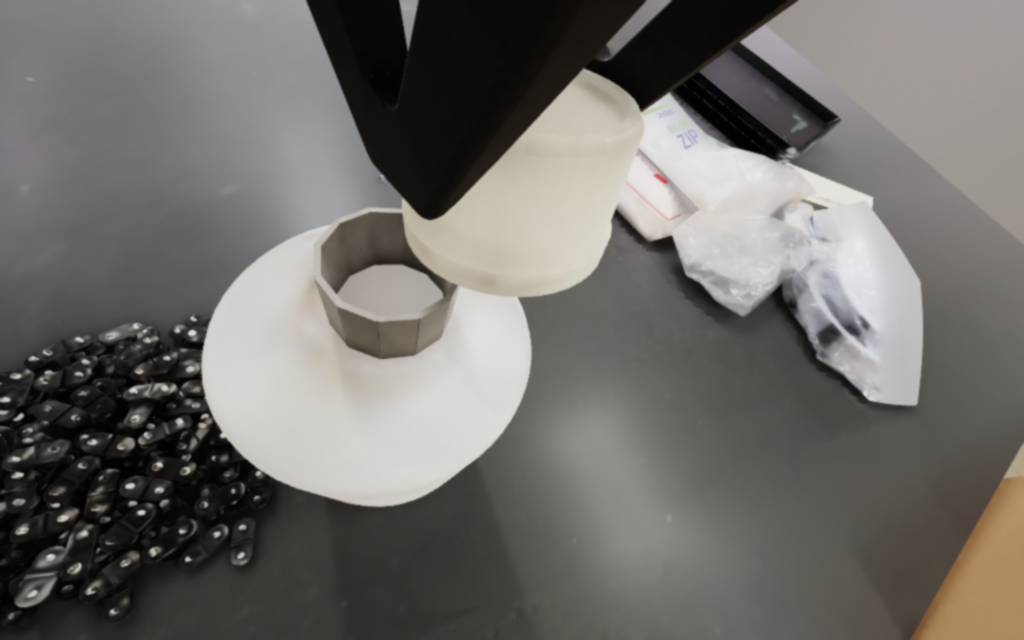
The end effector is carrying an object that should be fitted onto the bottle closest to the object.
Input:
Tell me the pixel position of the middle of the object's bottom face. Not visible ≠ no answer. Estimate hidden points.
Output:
[506, 229]

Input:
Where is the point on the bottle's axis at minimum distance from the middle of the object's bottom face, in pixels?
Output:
[391, 207]

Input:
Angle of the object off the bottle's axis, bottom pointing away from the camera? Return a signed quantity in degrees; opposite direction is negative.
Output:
-8

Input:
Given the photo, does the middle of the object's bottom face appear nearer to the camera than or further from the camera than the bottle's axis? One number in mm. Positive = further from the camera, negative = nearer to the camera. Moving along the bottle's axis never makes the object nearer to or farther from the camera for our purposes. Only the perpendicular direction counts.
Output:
2

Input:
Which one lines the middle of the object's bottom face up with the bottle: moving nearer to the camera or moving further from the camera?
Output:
Nearer

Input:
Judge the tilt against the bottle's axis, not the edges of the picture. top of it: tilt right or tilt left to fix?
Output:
right

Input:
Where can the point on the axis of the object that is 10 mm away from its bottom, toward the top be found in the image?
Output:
[513, 184]

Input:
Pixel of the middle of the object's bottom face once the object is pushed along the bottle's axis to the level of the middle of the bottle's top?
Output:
[489, 274]

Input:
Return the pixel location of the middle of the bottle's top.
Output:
[392, 259]
